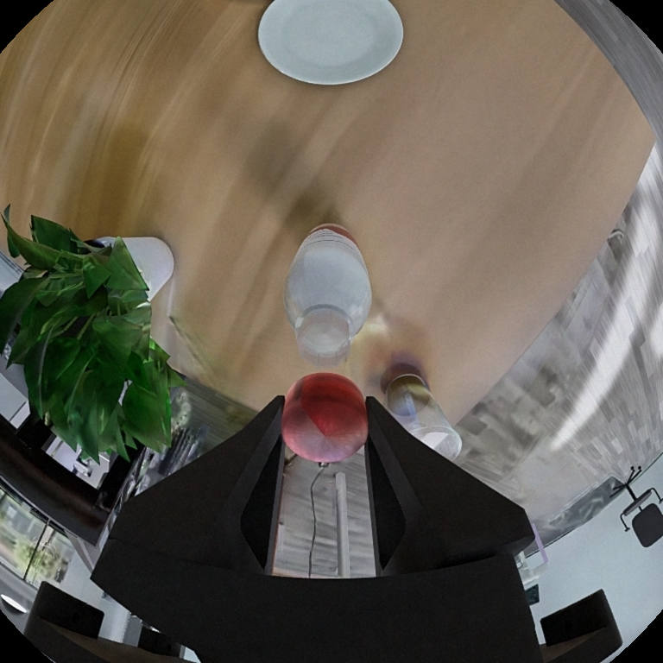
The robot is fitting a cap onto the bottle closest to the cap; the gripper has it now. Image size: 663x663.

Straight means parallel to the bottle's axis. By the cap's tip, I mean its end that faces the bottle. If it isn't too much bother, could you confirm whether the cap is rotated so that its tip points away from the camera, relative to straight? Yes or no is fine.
Yes

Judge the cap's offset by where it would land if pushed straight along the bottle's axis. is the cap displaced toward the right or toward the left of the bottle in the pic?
toward the right

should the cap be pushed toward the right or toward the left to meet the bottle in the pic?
toward the left

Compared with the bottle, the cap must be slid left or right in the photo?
Left

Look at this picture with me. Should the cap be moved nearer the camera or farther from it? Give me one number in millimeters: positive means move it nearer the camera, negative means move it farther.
+7.0 mm

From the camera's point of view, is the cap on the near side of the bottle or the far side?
The far side.
